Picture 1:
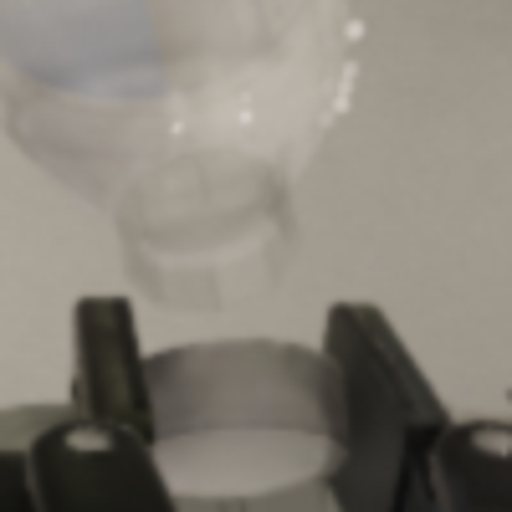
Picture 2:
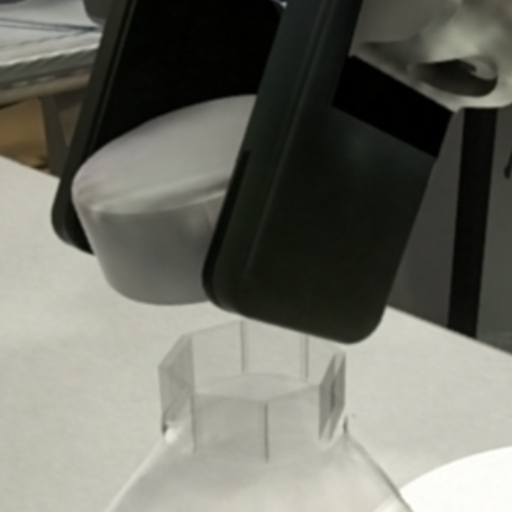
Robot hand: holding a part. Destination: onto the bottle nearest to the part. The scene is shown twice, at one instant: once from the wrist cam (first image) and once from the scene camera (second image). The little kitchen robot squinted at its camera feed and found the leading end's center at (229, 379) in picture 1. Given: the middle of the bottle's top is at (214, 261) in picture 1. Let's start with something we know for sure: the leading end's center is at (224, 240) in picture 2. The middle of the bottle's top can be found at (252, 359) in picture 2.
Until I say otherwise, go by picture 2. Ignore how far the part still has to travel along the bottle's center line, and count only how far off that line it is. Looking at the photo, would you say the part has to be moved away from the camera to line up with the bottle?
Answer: Yes
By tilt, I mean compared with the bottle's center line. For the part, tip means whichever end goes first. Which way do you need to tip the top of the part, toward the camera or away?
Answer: away
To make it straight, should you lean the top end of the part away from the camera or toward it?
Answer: away
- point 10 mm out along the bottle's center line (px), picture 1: (227, 319)
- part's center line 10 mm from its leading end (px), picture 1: (232, 453)
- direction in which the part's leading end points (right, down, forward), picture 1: [0.03, -0.86, 0.51]
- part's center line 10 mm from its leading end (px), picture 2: (199, 163)
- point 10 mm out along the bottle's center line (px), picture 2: (250, 288)
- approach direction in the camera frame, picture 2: [0.01, 0.85, 0.53]
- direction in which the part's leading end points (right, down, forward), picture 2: [0.24, 0.77, 0.59]
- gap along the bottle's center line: 17.0 mm
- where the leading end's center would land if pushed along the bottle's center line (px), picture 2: (229, 366)
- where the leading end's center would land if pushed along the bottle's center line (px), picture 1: (208, 277)
